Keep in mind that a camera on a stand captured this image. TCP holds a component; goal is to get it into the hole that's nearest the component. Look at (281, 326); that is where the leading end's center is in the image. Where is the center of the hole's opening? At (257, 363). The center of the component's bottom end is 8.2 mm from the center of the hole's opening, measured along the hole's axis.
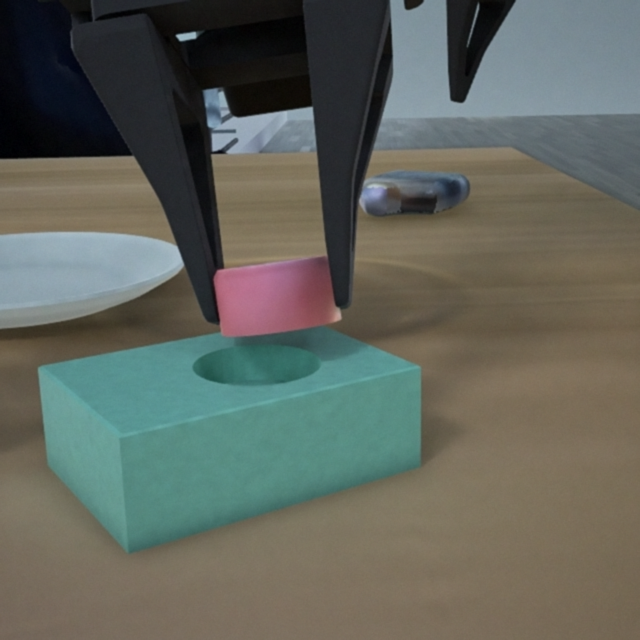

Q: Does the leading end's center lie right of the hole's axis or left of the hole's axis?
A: right

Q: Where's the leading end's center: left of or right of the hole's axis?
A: right

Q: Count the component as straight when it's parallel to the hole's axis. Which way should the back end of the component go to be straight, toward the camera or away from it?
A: Toward the camera, by 11°.

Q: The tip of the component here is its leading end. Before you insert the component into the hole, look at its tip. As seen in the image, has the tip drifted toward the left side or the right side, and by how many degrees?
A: The right side, 6 degrees

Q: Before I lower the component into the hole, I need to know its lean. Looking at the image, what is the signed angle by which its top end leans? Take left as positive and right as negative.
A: 6°

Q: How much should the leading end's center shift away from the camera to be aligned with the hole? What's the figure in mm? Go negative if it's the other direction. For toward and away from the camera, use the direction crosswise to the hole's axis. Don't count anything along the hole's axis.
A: -5.8

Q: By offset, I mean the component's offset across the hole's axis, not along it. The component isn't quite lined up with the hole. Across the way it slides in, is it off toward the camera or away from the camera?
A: away
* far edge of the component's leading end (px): (282, 321)
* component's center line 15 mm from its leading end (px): (273, 270)
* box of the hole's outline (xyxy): [192, 344, 321, 385]
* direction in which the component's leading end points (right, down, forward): [0.14, 0.99, 0.08]
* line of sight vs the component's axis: 85°
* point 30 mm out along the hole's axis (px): (252, 251)
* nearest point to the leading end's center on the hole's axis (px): (255, 333)
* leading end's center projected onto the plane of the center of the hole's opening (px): (282, 356)
